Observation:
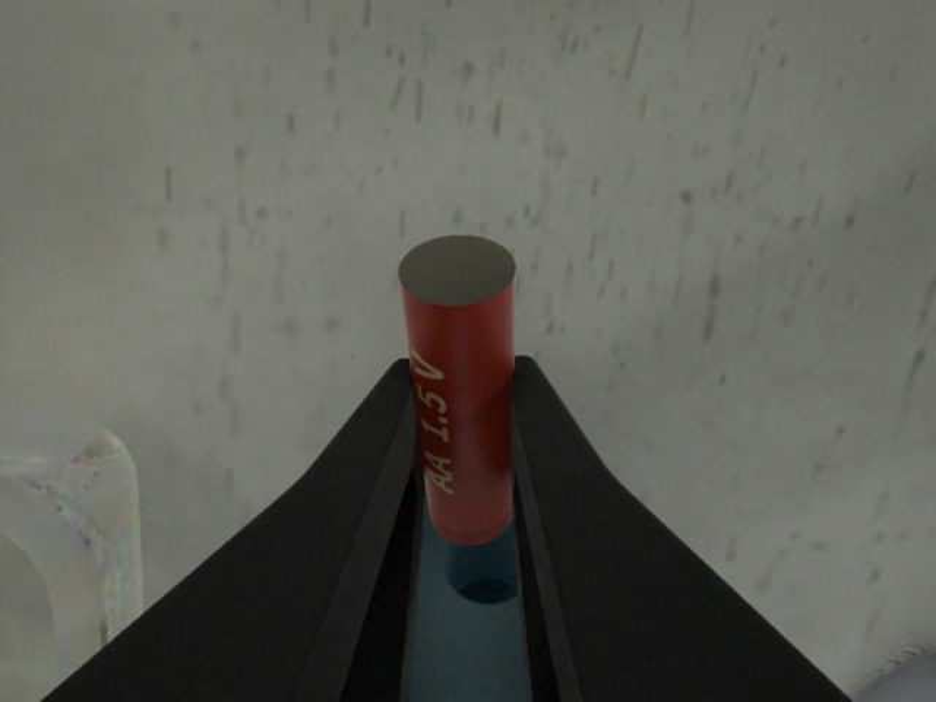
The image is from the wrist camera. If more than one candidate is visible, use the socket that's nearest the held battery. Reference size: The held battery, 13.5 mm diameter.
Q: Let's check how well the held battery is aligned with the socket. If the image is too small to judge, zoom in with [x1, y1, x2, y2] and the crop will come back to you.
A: [180, 152, 730, 702]
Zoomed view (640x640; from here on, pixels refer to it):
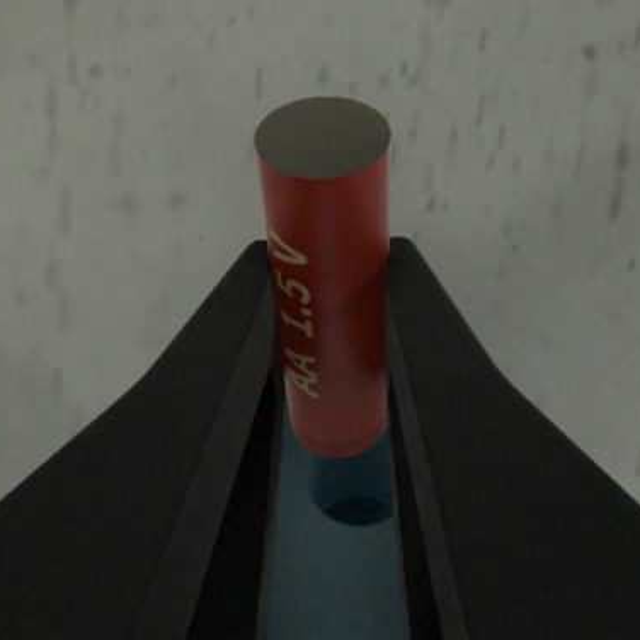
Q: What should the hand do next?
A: Shift the held battery 2.7 mm right and 4.1 mm farther from the camera. Then guide it straight in.
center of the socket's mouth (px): (359, 474)
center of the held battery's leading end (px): (339, 419)
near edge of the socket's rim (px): (361, 526)
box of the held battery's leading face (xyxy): [290, 380, 387, 463]
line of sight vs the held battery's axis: 33.9°
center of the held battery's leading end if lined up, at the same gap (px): (357, 394)
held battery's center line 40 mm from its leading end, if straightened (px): (329, 211)
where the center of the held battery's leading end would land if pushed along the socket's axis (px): (342, 499)
